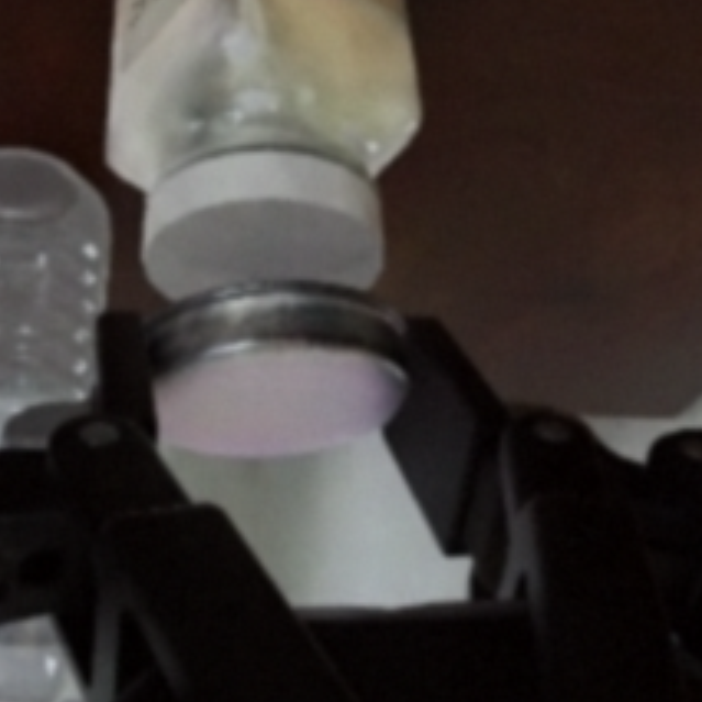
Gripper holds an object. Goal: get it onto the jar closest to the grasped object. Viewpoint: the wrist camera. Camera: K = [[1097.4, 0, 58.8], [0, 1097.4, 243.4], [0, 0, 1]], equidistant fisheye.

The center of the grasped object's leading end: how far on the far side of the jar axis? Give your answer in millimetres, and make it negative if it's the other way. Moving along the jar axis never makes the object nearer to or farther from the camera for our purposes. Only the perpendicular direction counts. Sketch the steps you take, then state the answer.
Leading end at (268, 347), jar at (264, 265)
Gap along the axis ≈ 12.3 mm
Pushed straight on, it lands at (267, 279)
Its miss has a component of 13.4 px to the far side
Scale that way ≈ 3.11 px/mm
Offset = 13.4 / 3.11 = 4.3 mm
=> 4.3

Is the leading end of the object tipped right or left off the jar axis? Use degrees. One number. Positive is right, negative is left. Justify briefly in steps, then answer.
Leading end at (268, 347)
10 mm back along its center line: (271, 405)
If it were straight, that would be at (268, 405)
The difference has a component of 3.5 px right
At about 6.5 px/mm, that's 3.5 / 6.5 = 0.5 mm
Its tail end leans asin(0.5 / 10) = 3° that way, so its leading end points left
=> -3

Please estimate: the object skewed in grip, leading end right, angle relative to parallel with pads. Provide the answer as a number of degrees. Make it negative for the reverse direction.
1
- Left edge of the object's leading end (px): (126, 355)
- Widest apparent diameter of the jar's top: 240 px
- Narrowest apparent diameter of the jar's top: 122 px
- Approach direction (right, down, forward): [0.08, -0.85, 0.52]
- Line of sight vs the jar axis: 60 deg
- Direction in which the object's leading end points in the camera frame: [0.03, -0.85, 0.52]
